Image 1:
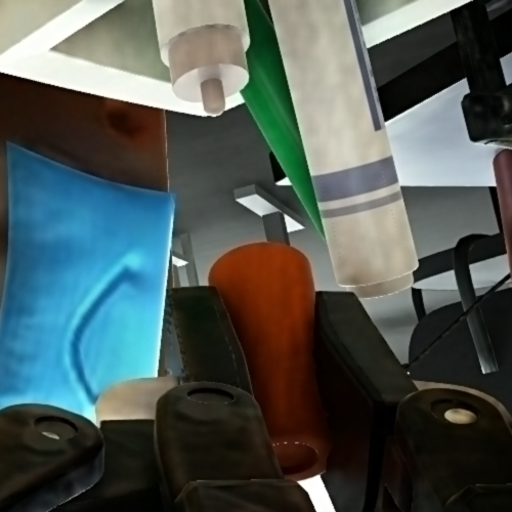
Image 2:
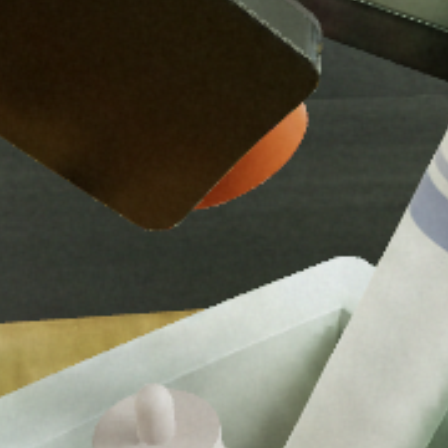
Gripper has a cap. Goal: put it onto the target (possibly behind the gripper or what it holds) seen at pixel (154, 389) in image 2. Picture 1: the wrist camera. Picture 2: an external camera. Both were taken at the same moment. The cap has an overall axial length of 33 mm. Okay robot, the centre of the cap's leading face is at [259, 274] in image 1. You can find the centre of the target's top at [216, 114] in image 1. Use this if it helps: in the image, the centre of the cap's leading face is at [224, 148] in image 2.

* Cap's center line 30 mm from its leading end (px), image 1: [283, 441]
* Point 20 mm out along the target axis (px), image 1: [240, 237]
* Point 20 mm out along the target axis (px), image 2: [164, 210]
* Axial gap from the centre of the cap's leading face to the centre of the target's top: 25.3 mm
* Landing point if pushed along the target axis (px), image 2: [206, 377]
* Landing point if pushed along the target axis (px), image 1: [228, 121]
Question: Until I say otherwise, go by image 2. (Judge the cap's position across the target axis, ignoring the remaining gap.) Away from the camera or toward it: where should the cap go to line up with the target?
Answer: Toward it
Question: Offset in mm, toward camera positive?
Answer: -2.1 mm
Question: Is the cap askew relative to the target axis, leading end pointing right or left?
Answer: Right
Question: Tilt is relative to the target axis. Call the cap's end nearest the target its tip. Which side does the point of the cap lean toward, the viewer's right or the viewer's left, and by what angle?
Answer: The viewer's right, 28°
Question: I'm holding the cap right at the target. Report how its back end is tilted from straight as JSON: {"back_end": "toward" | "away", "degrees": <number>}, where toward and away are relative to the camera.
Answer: {"back_end": "toward", "degrees": 5}
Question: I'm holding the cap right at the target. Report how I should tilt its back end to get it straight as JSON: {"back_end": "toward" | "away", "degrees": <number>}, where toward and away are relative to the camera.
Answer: {"back_end": "away", "degrees": 5}
